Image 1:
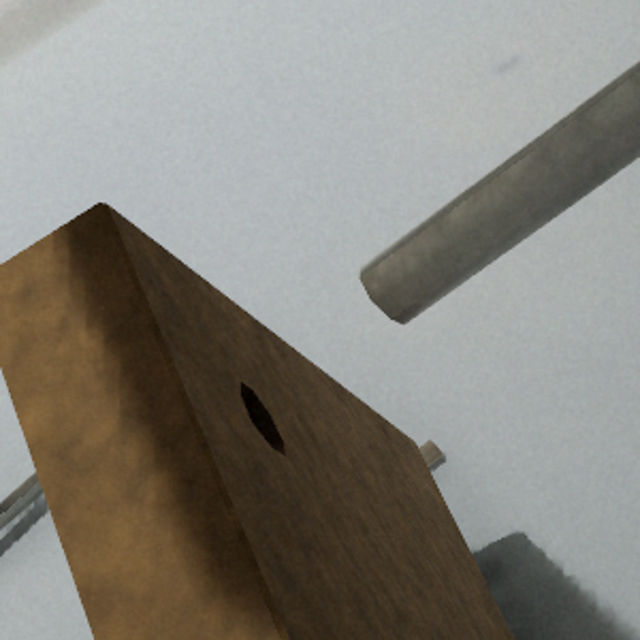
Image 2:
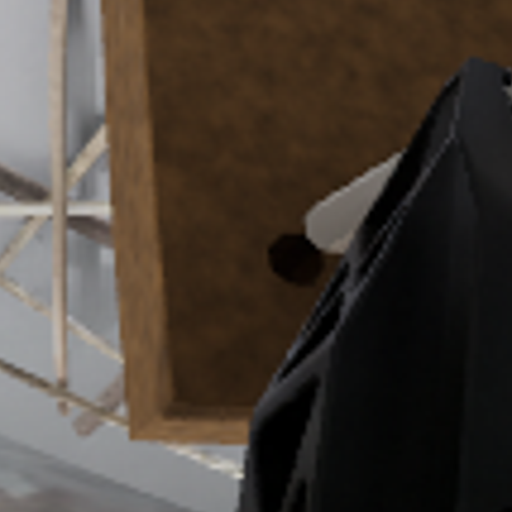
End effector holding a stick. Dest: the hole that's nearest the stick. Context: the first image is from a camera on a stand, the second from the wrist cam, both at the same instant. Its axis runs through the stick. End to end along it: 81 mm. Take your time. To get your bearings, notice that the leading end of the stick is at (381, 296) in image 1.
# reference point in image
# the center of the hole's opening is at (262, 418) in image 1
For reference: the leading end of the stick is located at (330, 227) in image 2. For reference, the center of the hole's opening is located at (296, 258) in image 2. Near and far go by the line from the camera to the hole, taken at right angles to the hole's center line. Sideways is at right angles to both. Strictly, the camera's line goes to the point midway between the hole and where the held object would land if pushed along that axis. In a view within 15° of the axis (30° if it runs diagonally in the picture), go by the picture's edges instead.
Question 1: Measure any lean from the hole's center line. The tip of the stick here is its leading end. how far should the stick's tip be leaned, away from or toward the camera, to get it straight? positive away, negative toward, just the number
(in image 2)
-8°

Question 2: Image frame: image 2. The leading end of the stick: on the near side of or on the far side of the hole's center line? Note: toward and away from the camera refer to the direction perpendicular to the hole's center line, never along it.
near side
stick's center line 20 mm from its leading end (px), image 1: (543, 176)
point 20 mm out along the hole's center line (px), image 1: (431, 324)
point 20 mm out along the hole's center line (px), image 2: (361, 195)
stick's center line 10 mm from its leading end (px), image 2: (365, 206)
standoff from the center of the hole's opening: 17.5 mm
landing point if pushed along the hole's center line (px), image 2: (275, 280)
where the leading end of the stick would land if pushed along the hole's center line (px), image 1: (235, 379)
